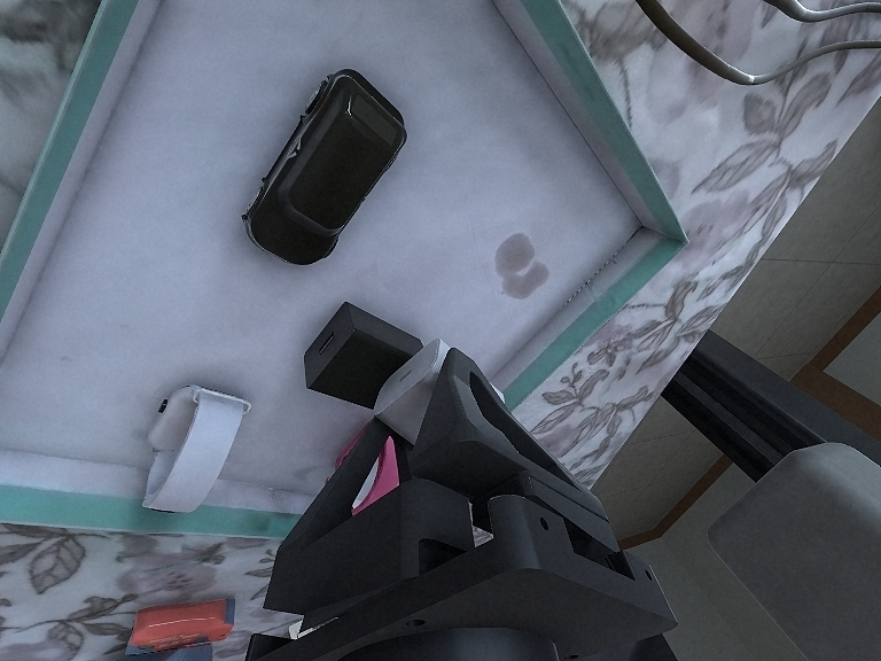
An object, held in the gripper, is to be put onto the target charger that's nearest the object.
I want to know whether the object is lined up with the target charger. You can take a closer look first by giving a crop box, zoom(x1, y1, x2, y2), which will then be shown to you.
zoom(220, 190, 620, 590)
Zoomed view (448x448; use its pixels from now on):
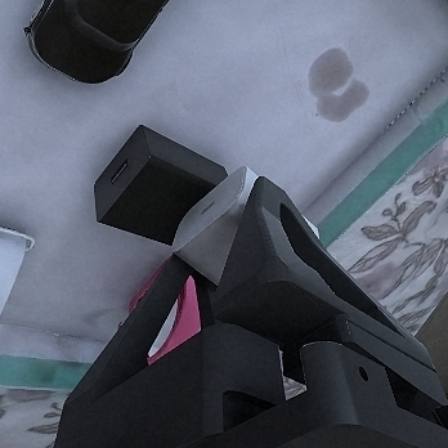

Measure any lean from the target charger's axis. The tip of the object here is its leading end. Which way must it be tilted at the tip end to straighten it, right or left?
left

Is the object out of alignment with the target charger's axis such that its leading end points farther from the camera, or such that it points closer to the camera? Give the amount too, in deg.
14° farther
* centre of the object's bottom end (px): (248, 217)
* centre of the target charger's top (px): (171, 211)
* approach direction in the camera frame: [-0.33, -0.57, 0.75]
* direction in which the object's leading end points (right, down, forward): [0.07, -0.48, 0.87]
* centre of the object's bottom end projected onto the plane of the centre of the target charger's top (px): (236, 193)
